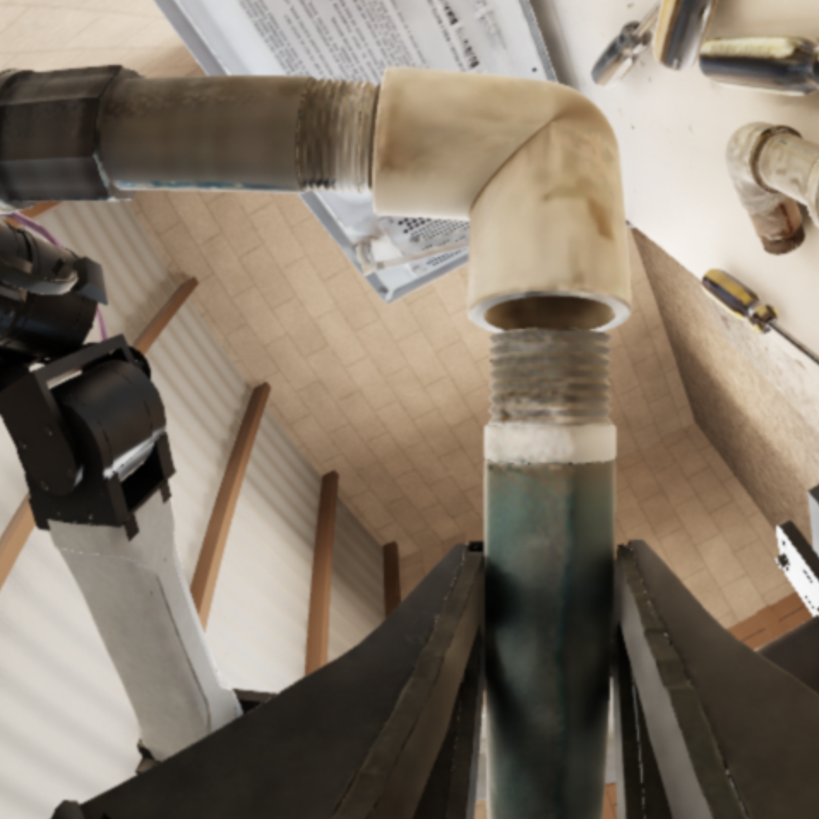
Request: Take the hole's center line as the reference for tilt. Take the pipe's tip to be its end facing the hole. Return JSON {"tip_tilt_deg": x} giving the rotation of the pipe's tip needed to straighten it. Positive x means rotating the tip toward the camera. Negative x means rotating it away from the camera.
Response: {"tip_tilt_deg": -7.5}
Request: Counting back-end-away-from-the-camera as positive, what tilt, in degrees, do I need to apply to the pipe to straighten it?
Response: -7.5 degrees
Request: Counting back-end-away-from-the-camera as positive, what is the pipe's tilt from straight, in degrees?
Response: 7.5 degrees
